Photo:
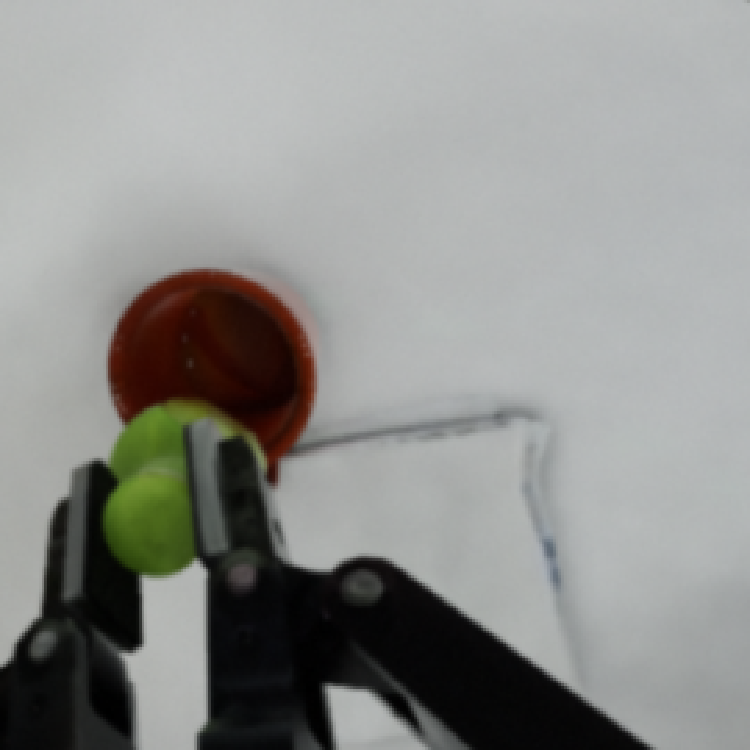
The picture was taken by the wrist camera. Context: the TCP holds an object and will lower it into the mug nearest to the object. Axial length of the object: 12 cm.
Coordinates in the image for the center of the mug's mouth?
[203, 380]
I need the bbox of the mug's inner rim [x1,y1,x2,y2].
[115, 281, 304, 471]
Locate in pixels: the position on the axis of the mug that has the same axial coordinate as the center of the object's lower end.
[192, 390]
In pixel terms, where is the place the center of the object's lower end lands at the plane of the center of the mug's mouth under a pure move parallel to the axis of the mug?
[223, 427]
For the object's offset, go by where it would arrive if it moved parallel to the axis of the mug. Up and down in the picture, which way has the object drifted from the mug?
Down
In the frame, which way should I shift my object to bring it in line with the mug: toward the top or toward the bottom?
top
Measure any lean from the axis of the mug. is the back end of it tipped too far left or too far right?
right
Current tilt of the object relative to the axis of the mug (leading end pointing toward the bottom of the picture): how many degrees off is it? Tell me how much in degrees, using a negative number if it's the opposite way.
12.6
